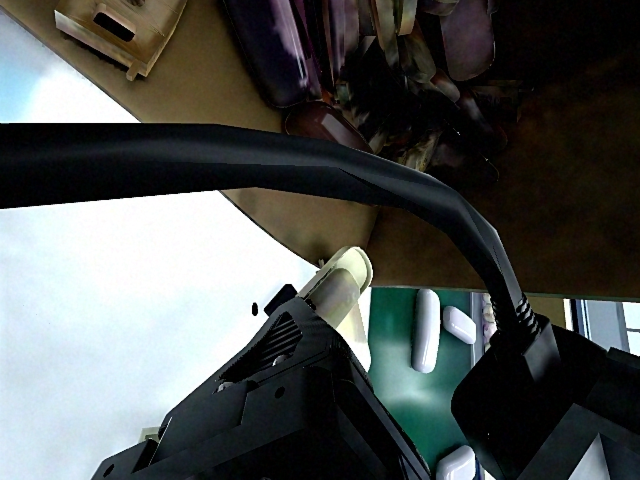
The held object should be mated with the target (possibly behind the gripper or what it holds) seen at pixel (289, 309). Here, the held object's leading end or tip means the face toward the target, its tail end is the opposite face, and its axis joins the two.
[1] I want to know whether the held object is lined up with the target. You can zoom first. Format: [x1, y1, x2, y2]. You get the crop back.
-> [200, 200, 460, 460]
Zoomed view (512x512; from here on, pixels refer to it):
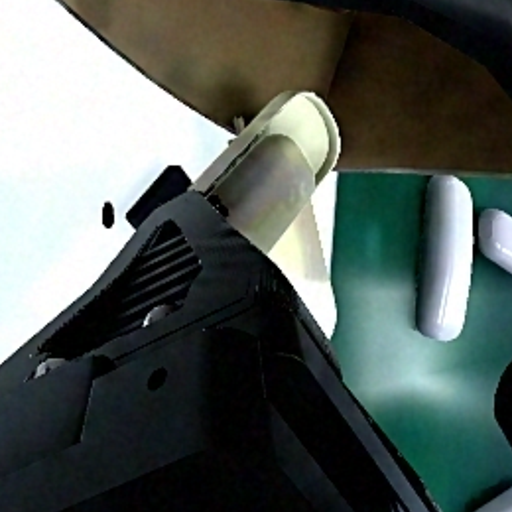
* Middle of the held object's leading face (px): [221, 219]
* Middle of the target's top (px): [177, 214]
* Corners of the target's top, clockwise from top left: [180, 163], [215, 211], [173, 268], [132, 218]
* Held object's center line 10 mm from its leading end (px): [241, 225]
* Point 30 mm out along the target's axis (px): [233, 223]
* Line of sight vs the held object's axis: 38°
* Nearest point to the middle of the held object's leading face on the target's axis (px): [232, 223]
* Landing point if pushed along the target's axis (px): [166, 211]
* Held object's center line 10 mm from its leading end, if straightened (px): [243, 222]
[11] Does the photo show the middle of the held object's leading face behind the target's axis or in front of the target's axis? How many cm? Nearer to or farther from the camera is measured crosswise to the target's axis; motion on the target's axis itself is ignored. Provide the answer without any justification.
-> 0.5 cm in front
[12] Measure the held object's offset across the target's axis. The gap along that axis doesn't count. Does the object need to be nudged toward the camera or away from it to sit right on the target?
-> Away from it
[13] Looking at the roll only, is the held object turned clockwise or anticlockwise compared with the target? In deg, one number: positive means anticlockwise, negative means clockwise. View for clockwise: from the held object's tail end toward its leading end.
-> -1
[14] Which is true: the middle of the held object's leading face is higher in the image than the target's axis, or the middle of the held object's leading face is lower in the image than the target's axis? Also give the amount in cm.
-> 0.1 cm higher
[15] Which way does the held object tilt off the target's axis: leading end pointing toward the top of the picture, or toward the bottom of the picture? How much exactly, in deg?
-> 5° up
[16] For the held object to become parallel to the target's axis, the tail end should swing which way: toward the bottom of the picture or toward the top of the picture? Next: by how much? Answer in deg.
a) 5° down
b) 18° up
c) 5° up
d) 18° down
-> c
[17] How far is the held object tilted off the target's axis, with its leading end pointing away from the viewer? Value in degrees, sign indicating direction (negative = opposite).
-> 5
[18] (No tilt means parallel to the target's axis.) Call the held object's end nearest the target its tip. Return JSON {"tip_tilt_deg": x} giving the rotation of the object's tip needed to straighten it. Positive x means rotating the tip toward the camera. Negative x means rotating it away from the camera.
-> {"tip_tilt_deg": 5}
